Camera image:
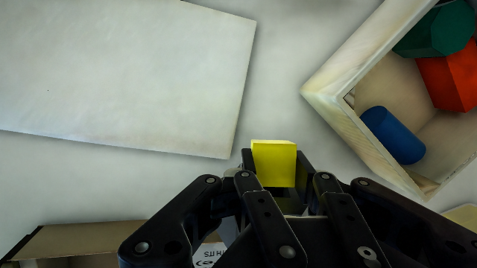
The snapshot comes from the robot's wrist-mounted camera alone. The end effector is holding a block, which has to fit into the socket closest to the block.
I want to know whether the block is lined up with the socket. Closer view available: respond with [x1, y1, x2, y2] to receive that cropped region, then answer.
[220, 140, 320, 240]
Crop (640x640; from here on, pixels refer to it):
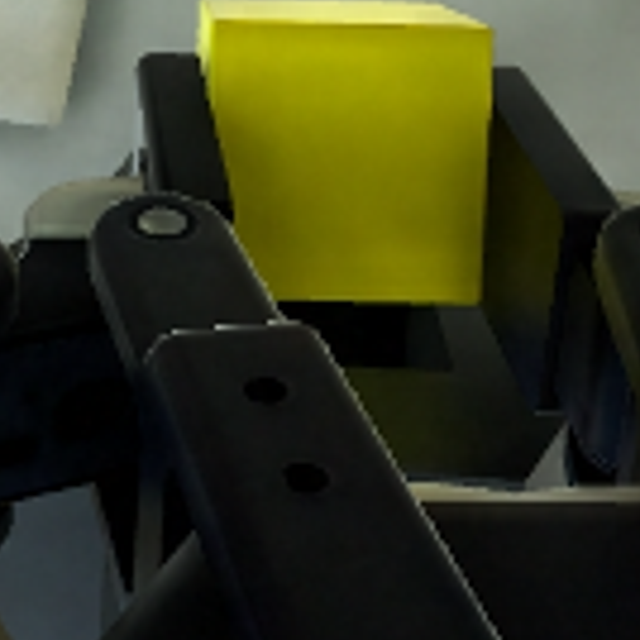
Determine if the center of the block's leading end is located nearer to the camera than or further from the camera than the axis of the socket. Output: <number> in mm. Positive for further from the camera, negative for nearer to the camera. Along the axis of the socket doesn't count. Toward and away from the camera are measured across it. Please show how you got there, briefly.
Leading end at (325, 266), socket at (295, 291)
Gap along the axis ≈ 6.7 mm
Pushed straight in, it lands at (320, 318)
Its miss has a component of 24.6 px nearer to the camera
Scale that way ≈ 4.01 px/mm
Offset = 24.6 / 4.01 = 6.1 mm
So: -6.1
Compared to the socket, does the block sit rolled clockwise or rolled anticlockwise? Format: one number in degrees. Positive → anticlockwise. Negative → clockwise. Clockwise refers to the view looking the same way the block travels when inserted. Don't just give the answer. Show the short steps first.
Across its leading end, its midline runs from (196, 262) to (455, 270)
Matched to the socket, that would run from (196, 260) to (455, 271)
So it's rolled about 2° anticlockwise
So: 2
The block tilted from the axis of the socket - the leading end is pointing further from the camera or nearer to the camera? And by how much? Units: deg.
12 degrees nearer
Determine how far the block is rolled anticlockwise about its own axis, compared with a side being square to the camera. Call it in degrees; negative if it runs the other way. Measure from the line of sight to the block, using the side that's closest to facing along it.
8
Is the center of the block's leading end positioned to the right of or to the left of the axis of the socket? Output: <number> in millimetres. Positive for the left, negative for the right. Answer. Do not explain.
-3.2
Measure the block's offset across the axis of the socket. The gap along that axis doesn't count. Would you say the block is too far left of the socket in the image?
No
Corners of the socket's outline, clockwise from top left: (160, 221), (416, 238), (458, 375), (151, 353)
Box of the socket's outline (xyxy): [151, 221, 458, 375]
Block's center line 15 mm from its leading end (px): (330, 136)
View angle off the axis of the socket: 63 degrees
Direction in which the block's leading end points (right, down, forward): [-0.03, 1.00, 0.06]
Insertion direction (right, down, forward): [-0.05, 0.96, 0.26]
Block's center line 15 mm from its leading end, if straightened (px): (336, 143)
